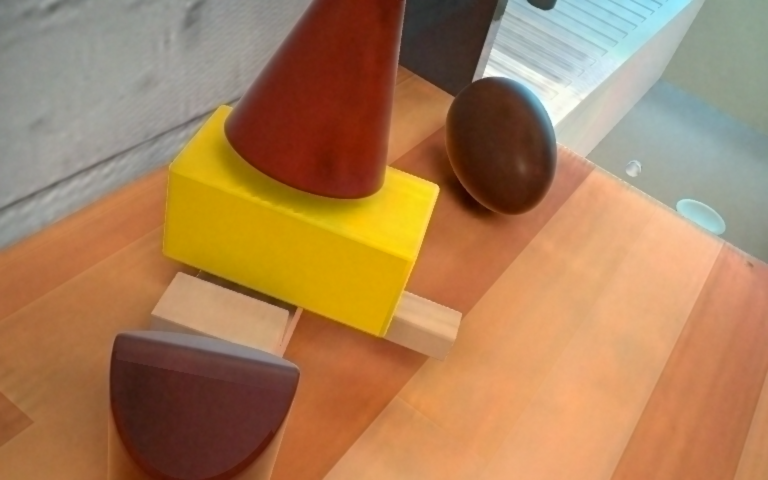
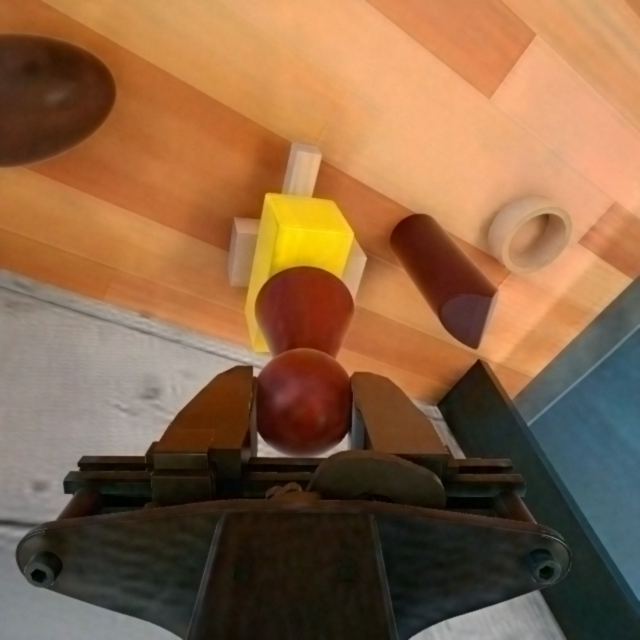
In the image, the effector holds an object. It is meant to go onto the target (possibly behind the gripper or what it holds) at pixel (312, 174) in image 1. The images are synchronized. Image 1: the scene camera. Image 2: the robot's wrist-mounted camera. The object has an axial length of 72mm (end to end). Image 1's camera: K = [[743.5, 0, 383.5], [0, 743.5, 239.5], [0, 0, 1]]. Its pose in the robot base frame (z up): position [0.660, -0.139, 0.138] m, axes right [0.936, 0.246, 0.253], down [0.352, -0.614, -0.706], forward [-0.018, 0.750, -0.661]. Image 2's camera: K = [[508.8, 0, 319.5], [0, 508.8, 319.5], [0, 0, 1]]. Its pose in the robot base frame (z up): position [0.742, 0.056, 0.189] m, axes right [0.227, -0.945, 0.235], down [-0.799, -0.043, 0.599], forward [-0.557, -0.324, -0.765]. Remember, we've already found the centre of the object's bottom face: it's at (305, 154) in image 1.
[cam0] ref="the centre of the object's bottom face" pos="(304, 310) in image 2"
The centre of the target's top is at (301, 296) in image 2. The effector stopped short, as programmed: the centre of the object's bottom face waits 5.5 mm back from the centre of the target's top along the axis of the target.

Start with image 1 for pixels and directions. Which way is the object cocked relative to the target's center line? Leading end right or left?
left

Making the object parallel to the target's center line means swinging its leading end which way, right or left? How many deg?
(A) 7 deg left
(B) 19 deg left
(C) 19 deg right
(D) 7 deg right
D

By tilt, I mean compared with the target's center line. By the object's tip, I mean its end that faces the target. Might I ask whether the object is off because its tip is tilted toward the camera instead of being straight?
Yes

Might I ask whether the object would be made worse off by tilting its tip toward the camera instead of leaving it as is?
Yes

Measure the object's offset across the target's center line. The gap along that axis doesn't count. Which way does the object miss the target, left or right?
left

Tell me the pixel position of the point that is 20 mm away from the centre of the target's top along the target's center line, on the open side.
(330, 105)

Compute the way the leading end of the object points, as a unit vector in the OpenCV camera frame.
[-0.38, 0.80, 0.46]

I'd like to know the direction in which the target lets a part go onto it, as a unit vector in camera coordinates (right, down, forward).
[-0.25, 0.71, 0.66]

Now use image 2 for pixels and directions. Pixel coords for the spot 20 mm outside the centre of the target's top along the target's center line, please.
(312, 327)

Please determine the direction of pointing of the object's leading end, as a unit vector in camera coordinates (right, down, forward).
[-0.02, -0.51, 0.86]

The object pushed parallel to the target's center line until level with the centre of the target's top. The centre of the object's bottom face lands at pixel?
(301, 302)

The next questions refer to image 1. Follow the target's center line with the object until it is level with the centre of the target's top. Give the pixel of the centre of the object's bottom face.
(300, 172)

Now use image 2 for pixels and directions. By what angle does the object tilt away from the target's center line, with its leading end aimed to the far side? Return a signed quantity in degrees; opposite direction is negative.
11

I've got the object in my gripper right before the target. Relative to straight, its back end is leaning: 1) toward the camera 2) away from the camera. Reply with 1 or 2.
1
